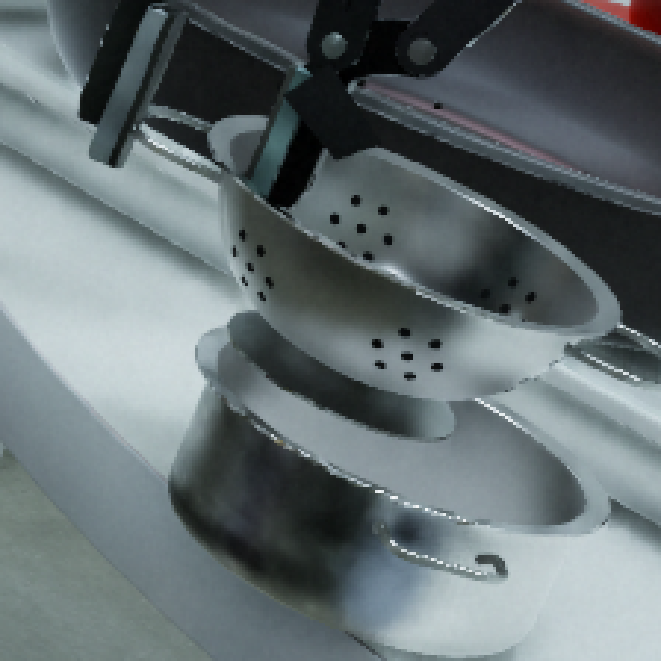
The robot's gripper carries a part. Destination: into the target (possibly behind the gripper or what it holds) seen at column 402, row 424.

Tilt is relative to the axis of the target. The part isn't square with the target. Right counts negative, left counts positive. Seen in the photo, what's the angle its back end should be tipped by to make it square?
3°
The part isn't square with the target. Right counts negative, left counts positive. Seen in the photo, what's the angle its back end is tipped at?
-3°
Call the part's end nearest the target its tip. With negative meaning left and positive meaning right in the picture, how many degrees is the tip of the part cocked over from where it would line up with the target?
-3°
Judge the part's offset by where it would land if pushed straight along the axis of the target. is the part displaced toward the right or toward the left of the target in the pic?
toward the left
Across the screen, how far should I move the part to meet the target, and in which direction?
17.2 mm to the right
